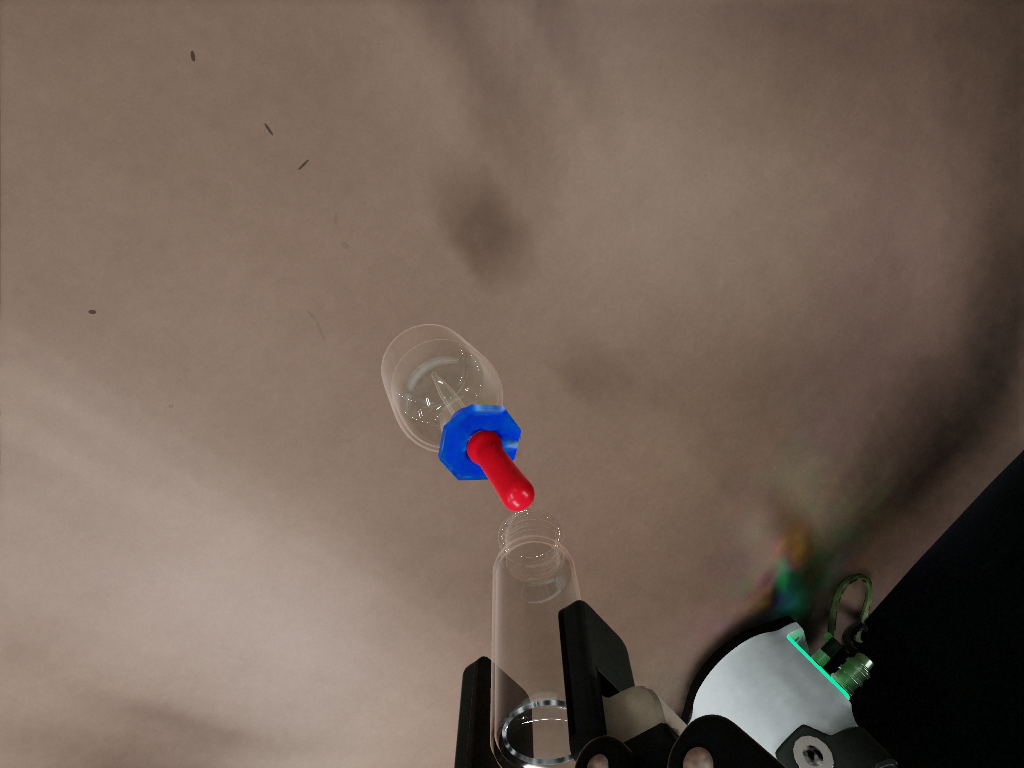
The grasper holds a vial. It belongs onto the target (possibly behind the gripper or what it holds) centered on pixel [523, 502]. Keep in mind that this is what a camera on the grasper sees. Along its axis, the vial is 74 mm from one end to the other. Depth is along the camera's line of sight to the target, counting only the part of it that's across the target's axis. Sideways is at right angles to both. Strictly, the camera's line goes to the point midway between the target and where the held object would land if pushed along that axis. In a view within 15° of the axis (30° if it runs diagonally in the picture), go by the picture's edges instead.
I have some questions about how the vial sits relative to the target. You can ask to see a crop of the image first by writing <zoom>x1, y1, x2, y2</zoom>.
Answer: <zoom>450, 460, 610, 620</zoom>
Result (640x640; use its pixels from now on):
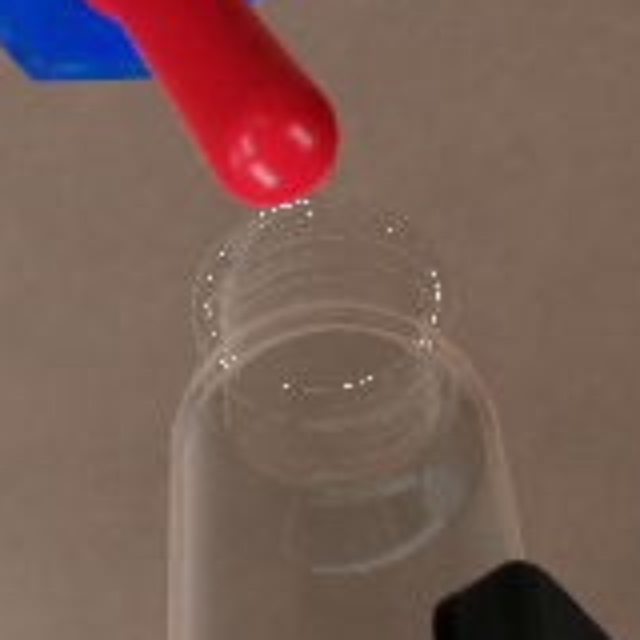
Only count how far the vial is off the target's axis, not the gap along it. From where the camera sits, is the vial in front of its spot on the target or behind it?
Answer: behind
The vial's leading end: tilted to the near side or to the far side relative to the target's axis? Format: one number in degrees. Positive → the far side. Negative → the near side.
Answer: 12.3
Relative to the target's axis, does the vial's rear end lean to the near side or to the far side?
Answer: Near side
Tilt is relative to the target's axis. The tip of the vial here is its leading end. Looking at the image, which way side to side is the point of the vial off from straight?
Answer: Right
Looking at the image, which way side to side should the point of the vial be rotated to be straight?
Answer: Left
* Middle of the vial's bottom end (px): (321, 297)
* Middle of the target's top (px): (294, 170)
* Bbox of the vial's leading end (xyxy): [192, 189, 450, 400]
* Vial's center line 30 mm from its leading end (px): (344, 553)
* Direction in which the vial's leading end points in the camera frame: [-0.02, -0.37, 0.93]
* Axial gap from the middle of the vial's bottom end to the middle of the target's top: 7 mm
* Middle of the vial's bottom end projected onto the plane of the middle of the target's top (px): (289, 248)
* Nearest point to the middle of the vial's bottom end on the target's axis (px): (327, 217)
